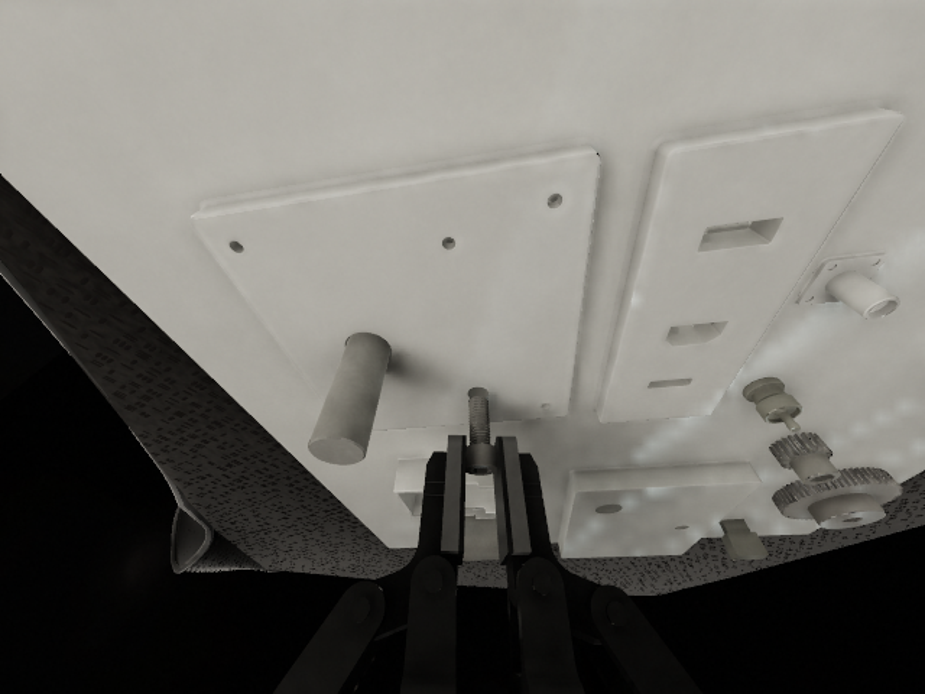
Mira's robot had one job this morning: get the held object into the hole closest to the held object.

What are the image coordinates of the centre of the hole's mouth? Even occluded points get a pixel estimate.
(478, 393)
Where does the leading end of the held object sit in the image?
(478, 400)
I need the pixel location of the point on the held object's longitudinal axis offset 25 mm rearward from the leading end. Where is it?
(480, 461)
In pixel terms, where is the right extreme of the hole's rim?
(488, 393)
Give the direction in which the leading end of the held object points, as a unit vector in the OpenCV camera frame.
[0.00, -0.80, 0.60]
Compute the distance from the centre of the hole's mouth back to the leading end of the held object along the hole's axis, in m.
0.0051 m
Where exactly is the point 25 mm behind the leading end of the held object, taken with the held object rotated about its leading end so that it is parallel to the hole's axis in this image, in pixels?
(480, 457)
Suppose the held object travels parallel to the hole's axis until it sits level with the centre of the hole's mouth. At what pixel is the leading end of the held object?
(478, 391)
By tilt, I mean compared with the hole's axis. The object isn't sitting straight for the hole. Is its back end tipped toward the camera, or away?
Away
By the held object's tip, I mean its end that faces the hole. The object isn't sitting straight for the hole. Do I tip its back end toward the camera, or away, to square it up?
Toward
